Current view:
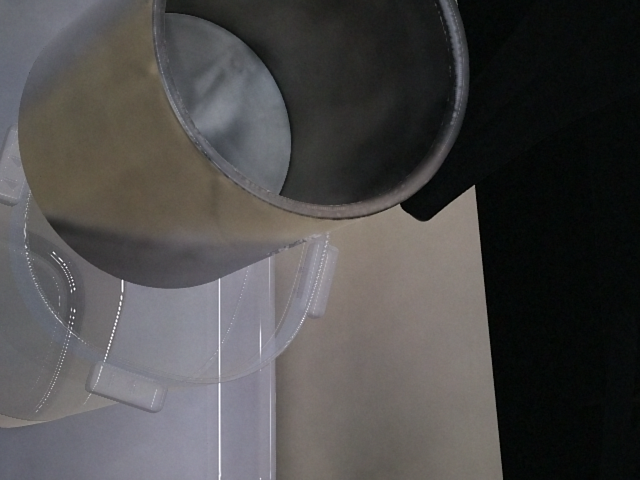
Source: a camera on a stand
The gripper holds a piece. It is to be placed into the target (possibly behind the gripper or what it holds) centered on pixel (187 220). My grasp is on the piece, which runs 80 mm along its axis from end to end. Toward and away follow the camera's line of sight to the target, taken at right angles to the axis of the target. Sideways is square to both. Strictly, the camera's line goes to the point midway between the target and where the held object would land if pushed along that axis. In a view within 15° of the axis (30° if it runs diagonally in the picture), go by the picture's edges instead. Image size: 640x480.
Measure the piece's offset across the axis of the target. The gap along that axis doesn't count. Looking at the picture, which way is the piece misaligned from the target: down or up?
Up

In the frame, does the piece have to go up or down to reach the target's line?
It has to go down in the frame.

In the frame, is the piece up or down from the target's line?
It's up from the line in the frame.
